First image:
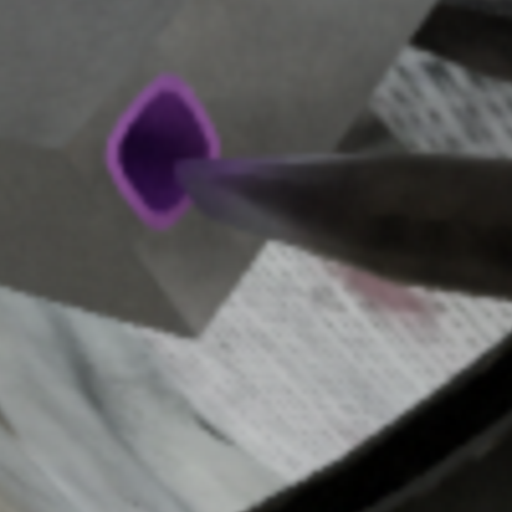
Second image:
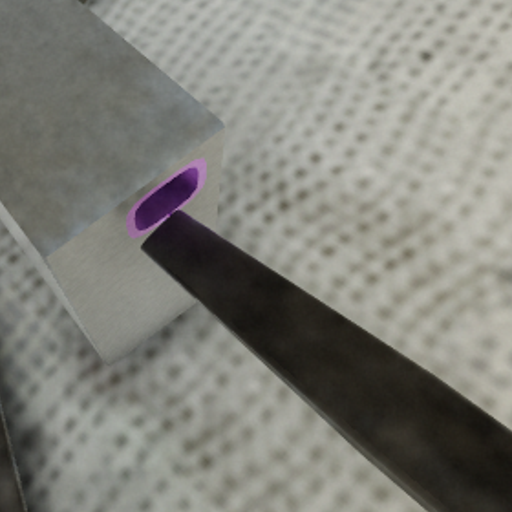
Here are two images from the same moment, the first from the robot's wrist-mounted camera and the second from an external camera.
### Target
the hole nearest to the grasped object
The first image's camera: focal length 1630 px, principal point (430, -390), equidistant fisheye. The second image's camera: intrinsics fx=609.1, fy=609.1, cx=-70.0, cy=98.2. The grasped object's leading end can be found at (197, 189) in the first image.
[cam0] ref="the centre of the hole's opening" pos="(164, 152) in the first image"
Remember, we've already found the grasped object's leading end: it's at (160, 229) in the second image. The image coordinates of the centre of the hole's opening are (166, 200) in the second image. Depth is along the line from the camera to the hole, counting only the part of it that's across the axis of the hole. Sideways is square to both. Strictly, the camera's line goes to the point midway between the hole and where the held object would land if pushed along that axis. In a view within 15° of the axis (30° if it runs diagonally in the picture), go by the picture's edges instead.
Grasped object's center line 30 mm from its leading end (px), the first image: (440, 220)
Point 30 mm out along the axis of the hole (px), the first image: (441, 192)
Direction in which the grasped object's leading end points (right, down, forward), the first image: [-0.70, 0.18, 0.69]
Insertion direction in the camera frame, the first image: [-0.80, 0.10, 0.58]
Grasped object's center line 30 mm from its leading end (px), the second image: (442, 451)
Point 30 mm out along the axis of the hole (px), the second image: (398, 436)
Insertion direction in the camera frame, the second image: [-0.48, -0.63, 0.62]
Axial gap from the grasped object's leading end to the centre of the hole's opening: 2.7 mm
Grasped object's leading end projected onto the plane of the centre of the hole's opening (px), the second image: (144, 212)
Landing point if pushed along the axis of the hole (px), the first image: (175, 185)
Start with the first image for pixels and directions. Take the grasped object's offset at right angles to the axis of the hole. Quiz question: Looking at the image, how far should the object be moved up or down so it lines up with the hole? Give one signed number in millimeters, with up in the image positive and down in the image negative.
+2.8 mm
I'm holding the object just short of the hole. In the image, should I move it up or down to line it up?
up
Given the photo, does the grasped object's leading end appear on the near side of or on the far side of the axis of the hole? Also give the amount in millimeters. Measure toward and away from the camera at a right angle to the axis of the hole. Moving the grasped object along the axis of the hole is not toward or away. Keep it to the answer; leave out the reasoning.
Far side, 2.0 mm
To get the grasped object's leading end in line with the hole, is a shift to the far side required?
No
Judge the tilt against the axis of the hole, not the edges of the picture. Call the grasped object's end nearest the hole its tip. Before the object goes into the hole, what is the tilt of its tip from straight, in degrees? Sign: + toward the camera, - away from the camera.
-9°
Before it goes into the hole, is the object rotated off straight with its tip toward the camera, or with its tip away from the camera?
It's rotated with its tip away from the camera.
